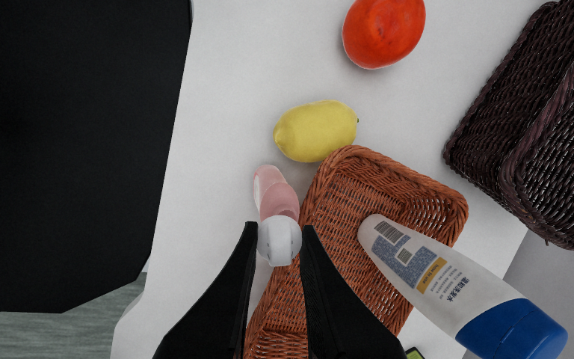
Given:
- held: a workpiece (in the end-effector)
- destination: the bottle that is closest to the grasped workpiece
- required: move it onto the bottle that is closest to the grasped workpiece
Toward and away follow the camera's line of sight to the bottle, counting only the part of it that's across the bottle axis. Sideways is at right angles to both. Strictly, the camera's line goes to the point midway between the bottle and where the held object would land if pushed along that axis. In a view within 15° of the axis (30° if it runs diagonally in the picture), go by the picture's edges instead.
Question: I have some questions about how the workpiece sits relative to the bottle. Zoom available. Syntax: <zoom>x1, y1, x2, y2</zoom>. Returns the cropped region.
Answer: <zoom>220, 170, 320, 270</zoom>
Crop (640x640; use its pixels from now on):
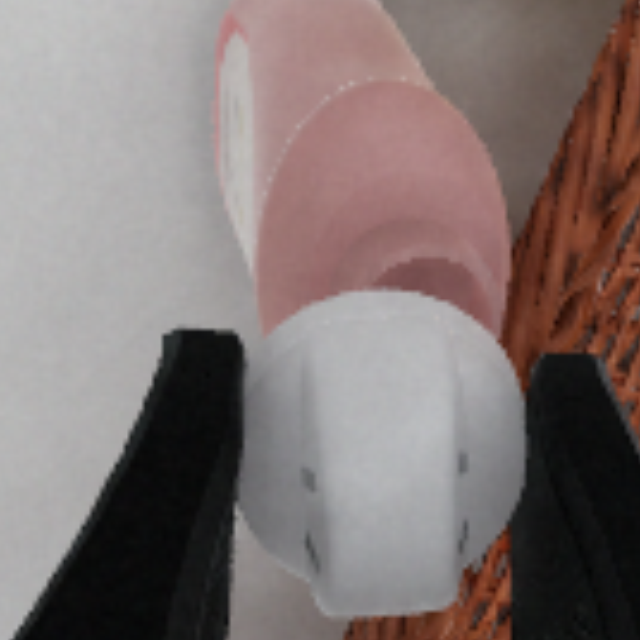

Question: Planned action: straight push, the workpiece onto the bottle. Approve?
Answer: Not yet. Swing the workpiece's tail end 7° right, pivoting on its leading end. Shift the workpiece 8.6 mm right and 5.8 mm away from the camera. Then slide it straight on.

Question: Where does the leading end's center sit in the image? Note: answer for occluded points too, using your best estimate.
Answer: (375, 422)

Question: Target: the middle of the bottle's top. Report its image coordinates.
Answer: (423, 323)

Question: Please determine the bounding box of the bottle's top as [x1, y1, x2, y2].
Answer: [341, 244, 503, 399]

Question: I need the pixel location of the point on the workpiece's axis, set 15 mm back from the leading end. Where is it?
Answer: (387, 511)

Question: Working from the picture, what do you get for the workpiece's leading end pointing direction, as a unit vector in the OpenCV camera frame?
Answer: [-0.10, -0.27, 0.96]

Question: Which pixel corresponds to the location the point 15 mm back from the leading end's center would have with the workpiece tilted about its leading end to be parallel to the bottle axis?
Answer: (407, 506)

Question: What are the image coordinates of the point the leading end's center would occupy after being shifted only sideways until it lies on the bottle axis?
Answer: (478, 431)
